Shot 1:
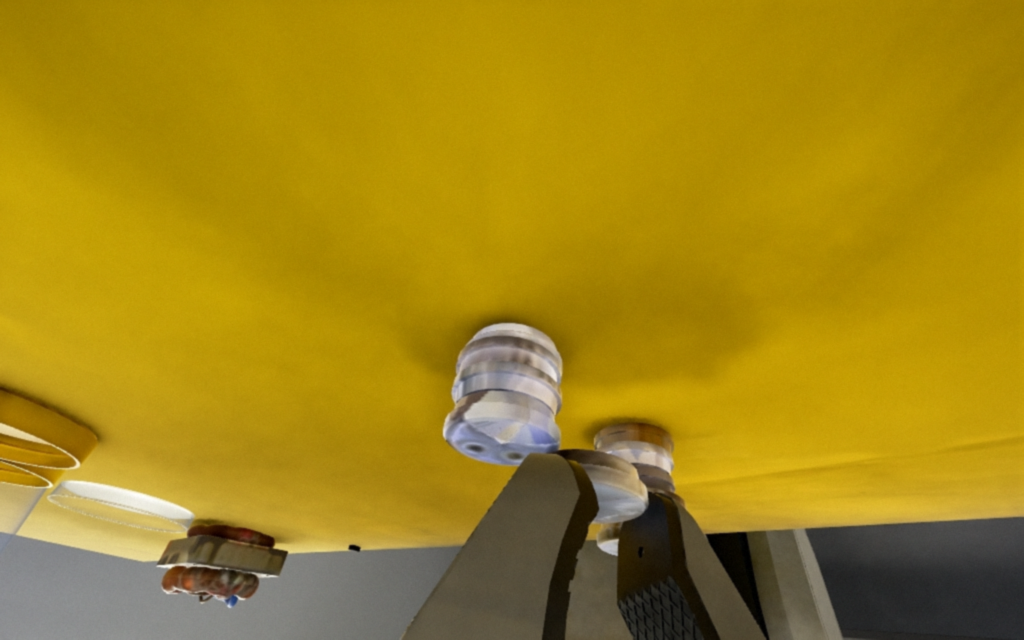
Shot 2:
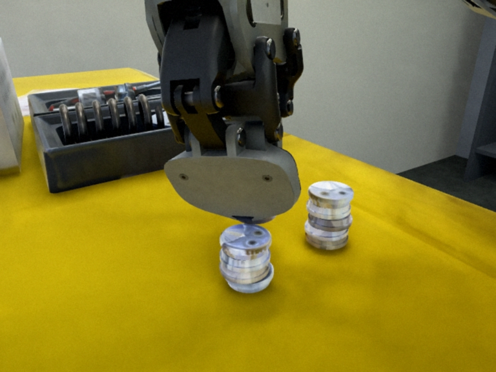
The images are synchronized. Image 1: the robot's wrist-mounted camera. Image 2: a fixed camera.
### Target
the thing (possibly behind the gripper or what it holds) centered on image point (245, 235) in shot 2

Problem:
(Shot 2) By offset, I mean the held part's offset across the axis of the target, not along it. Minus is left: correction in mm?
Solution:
-5 mm

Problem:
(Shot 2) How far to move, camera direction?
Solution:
18 mm toward the camera.

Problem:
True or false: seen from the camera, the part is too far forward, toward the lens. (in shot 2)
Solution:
False
